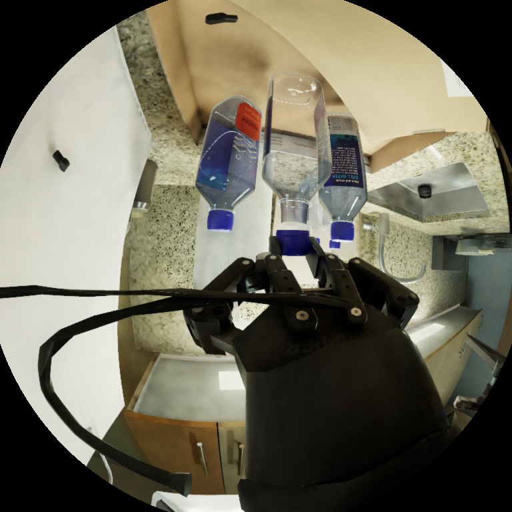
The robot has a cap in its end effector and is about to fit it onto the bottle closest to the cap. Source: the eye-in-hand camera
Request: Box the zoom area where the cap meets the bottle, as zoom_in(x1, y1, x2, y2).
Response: zoom_in(230, 160, 330, 260)
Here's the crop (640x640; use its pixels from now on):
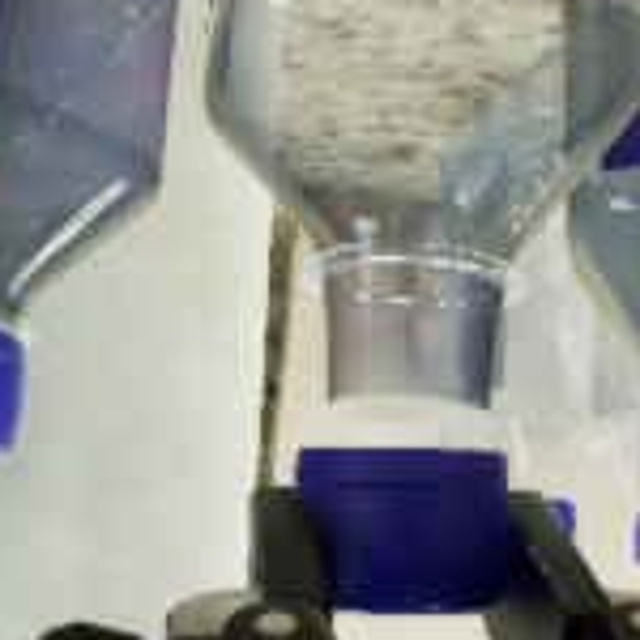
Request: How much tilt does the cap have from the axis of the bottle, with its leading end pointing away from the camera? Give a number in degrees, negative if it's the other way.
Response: -7.4
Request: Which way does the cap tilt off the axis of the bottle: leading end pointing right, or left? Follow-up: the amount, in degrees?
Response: 2.6 degrees left
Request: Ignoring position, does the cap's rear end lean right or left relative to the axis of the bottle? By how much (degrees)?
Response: 2.6 degrees right
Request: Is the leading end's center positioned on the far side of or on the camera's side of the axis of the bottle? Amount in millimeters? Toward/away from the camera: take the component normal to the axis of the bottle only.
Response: Unclear from this view: somewhere between 7.0 mm to the camera's side and 9.0 mm to the far side. A closer look or another angle would help.
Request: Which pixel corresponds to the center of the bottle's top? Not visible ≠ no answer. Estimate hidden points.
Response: (407, 411)
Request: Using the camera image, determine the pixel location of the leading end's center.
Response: (401, 448)
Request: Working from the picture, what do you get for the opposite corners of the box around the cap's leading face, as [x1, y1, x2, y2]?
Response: [296, 446, 507, 450]
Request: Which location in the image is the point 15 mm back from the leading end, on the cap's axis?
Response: (400, 557)
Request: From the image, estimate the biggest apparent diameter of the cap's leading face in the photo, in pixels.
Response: 211
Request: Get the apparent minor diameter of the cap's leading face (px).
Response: 2
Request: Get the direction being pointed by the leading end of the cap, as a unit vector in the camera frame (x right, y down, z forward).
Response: [0.00, -0.99, -0.13]
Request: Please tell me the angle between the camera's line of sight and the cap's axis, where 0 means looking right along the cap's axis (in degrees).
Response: 89.5
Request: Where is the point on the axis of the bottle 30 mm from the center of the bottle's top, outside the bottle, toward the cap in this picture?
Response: (394, 626)
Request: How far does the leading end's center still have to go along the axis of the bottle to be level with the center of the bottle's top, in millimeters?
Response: 5.6 mm
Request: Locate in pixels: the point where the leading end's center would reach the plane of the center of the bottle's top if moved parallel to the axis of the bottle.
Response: (403, 408)
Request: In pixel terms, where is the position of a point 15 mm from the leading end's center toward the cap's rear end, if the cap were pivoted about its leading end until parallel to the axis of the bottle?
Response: (395, 557)
